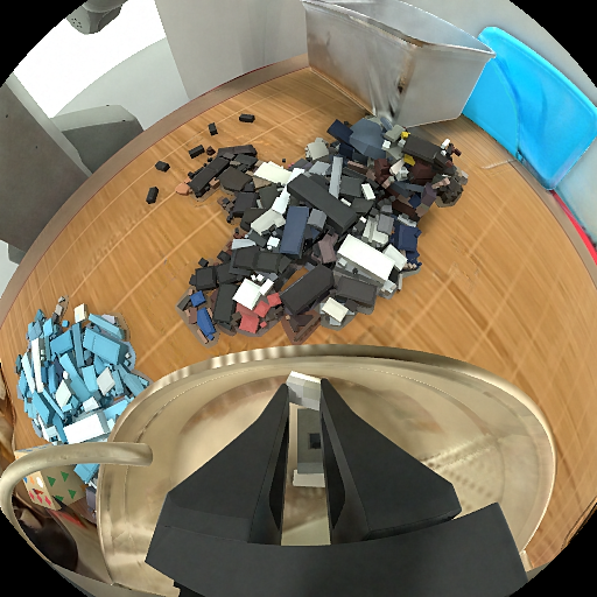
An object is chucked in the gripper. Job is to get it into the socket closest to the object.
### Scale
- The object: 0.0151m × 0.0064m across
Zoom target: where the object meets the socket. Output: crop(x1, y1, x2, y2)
crop(260, 340, 400, 480)
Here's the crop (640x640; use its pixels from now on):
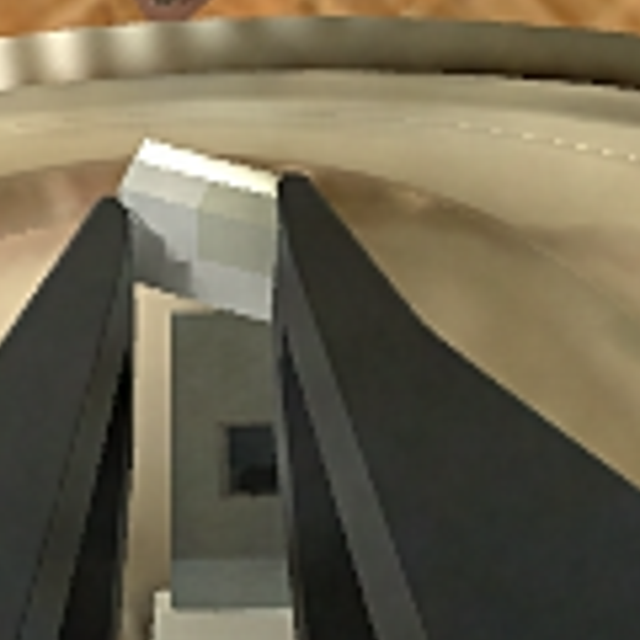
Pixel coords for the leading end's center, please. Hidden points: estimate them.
(208, 277)
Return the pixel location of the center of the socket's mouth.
(309, 456)
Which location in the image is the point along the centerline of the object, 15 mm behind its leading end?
(208, 184)
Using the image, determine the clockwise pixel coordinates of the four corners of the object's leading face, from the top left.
(150, 235), (289, 273), (270, 321), (126, 281)
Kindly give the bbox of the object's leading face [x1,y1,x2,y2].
[126, 235, 289, 321]
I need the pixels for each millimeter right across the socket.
8.7
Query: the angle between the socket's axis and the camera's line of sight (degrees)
36°
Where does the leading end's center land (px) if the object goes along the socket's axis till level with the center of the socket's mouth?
(206, 440)
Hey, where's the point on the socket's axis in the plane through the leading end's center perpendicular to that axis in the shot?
(327, 294)
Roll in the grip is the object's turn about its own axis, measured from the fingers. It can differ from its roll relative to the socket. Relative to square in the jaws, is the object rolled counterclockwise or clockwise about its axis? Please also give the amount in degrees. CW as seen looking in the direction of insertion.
clockwise, 20°
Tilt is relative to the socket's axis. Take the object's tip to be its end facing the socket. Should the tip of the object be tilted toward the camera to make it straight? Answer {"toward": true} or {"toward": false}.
{"toward": true}
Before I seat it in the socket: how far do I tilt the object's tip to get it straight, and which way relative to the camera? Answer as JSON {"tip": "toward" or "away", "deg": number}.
{"tip": "toward", "deg": 9}
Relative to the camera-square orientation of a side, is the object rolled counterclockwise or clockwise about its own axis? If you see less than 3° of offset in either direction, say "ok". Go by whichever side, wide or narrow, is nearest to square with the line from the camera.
clockwise
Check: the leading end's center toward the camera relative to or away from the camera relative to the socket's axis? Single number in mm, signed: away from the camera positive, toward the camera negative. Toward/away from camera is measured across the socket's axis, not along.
1.7
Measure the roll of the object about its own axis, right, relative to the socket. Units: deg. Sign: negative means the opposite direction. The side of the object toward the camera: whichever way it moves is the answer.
-21
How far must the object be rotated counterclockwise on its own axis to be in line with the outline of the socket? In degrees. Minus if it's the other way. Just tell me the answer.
21
